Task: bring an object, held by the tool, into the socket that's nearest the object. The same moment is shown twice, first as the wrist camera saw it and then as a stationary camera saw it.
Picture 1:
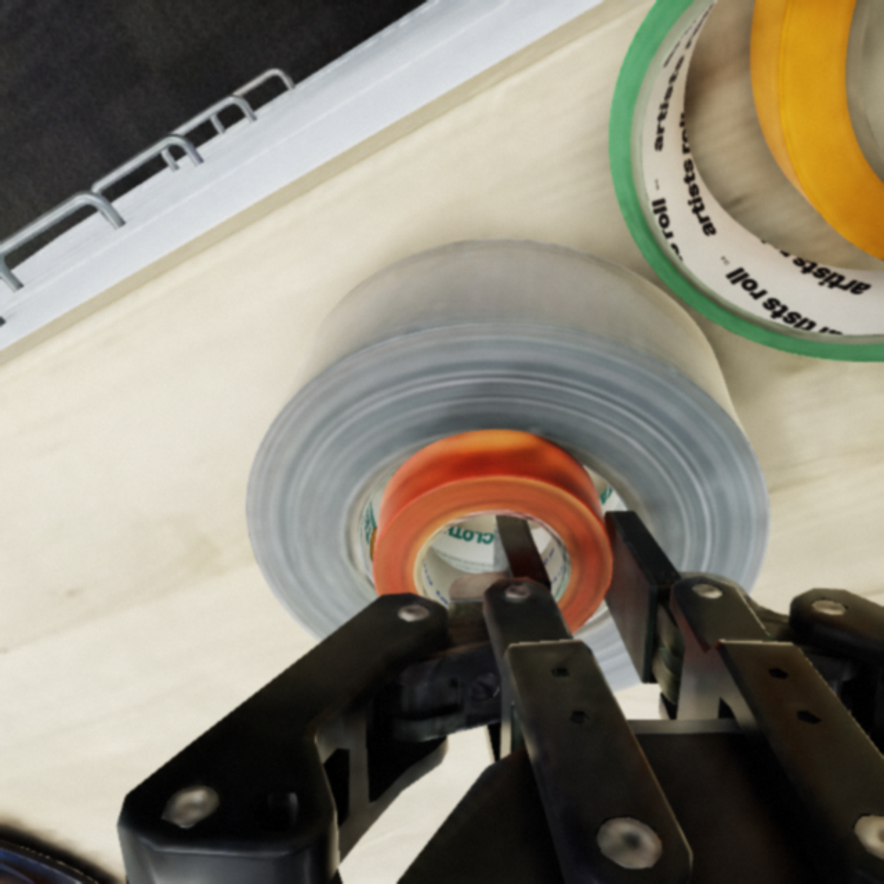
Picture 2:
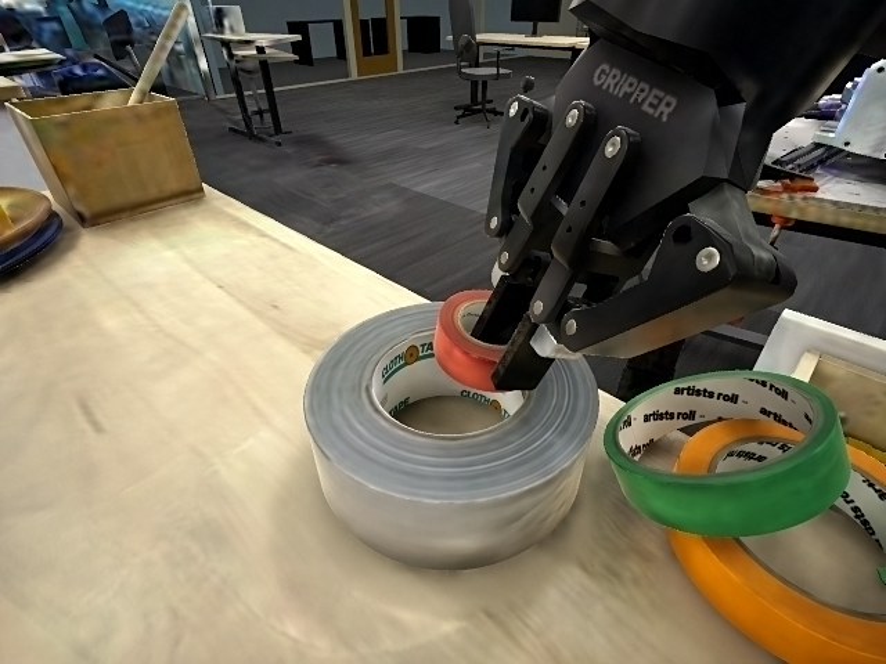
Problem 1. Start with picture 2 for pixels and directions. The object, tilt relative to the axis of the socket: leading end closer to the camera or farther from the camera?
Farther
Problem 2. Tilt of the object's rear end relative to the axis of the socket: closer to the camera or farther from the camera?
Closer
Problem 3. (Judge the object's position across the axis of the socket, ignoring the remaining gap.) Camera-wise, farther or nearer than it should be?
Farther
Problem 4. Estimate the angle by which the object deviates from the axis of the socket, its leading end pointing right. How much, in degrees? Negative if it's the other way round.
-8
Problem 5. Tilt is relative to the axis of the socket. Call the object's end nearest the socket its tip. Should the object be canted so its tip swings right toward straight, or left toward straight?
Right
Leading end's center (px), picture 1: (489, 523)
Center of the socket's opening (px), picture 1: (495, 552)
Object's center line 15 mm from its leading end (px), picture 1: (493, 563)
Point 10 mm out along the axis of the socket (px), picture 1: (494, 580)
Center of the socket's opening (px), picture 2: (451, 376)
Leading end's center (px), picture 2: (487, 352)
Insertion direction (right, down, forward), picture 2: [0.01, 0.81, 0.59]
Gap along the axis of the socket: 9.1 mm
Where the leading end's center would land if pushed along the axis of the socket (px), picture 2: (486, 366)
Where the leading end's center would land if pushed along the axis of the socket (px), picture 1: (491, 498)
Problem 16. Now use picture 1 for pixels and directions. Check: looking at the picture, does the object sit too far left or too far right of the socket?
Too far left
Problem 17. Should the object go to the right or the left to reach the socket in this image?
The right
